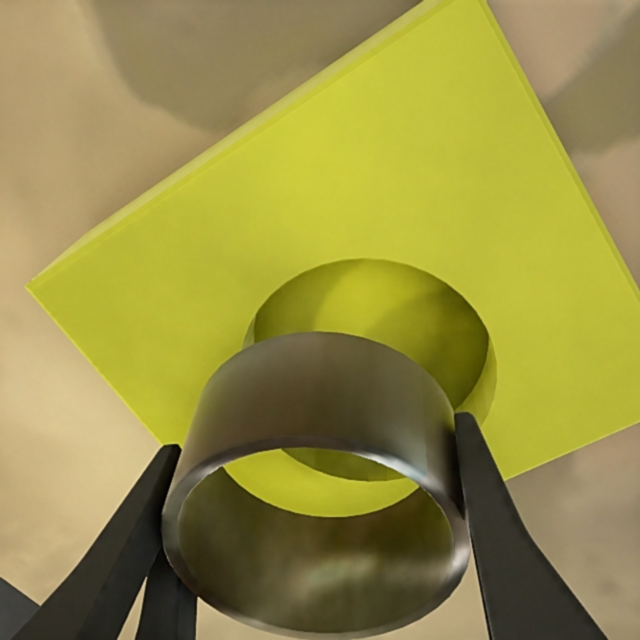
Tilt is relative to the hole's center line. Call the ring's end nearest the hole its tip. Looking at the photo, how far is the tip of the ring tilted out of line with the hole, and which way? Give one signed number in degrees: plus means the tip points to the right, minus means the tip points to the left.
-2°

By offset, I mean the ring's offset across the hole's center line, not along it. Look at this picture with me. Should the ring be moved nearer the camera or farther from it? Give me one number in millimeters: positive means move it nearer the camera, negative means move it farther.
+6.3 mm

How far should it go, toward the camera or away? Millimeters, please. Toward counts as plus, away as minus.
+6.3 mm

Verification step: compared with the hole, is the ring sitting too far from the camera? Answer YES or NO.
YES

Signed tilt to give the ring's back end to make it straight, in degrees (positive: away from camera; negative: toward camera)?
-8°

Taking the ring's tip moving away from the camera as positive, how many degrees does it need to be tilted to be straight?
8°

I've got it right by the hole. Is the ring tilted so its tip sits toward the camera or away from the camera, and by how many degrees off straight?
Tip toward the camera, 8°

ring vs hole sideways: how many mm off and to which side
7.4 mm, left

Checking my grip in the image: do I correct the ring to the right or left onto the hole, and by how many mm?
Right, 7.4 mm

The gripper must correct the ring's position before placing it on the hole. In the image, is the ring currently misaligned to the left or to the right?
To the left
